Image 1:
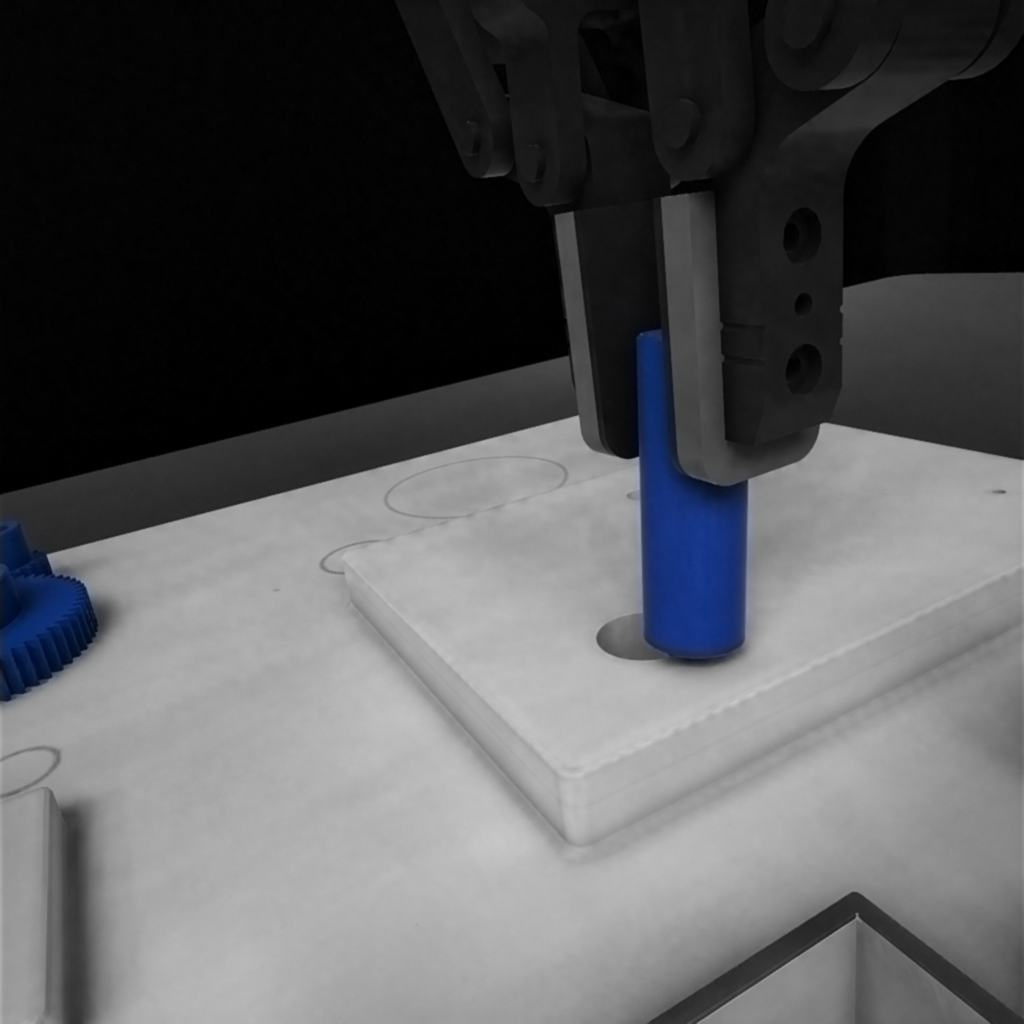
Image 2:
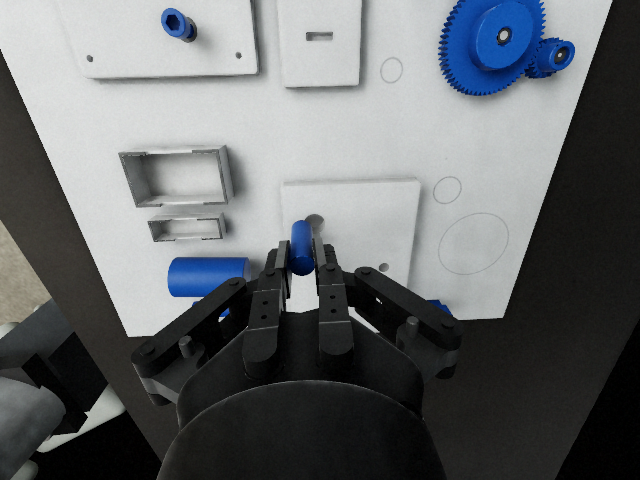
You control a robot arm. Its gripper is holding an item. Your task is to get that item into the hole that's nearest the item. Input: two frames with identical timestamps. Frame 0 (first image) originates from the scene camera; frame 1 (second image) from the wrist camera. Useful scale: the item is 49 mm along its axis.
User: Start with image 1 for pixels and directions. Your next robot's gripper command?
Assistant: Tilt the item's tail end 3.1 degrees left and 3.2 degrees to the near side, pivoting on its leading end. Shift the item 8 mm left and 7 mm to the far side. Then push it straight in.
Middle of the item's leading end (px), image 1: [693, 636]
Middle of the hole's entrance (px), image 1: [645, 634]
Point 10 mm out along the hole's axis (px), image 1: [640, 582]
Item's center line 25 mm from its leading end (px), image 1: [693, 489]
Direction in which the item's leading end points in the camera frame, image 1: [0.07, 0.95, 0.29]
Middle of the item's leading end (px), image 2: [301, 229]
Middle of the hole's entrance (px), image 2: [314, 224]
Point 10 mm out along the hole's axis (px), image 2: [314, 229]
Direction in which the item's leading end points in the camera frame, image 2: [-0.06, -0.52, 0.85]
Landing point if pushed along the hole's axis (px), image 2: [301, 227]
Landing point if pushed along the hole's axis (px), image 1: [694, 652]
